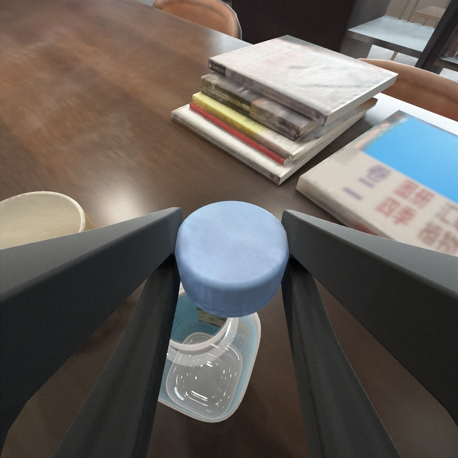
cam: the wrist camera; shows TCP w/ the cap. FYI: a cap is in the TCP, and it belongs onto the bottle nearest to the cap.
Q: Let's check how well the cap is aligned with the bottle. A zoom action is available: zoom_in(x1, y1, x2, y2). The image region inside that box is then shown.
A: zoom_in(140, 178, 420, 458)
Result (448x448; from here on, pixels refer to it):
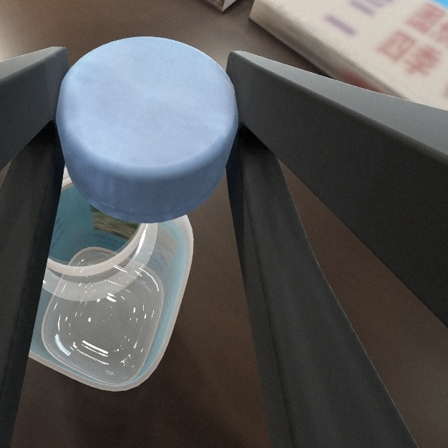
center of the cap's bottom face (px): (145, 146)
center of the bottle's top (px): (83, 197)
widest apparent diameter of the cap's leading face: 161 px
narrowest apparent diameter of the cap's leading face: 138 px
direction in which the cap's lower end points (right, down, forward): [-0.02, 0.66, 0.75]
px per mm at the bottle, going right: 5.0
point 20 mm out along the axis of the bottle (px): (74, 150)
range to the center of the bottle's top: 8.6 cm
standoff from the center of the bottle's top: 10 mm
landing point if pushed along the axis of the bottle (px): (143, 170)
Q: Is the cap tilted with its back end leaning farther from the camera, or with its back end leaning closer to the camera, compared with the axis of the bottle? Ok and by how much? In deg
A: 4.3° farther
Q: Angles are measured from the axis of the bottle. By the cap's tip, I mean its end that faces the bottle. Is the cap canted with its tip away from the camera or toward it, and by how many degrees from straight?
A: Tip toward the camera, 4.3°
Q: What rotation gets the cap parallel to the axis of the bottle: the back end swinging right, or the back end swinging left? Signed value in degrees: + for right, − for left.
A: 1.2
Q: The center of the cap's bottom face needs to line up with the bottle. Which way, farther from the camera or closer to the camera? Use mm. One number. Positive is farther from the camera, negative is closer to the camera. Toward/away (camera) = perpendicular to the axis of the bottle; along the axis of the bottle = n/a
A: -5
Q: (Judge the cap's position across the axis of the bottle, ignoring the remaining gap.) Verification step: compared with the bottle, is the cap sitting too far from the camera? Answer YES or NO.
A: YES
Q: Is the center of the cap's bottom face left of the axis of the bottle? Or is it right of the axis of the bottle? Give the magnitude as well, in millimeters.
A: 12 mm right
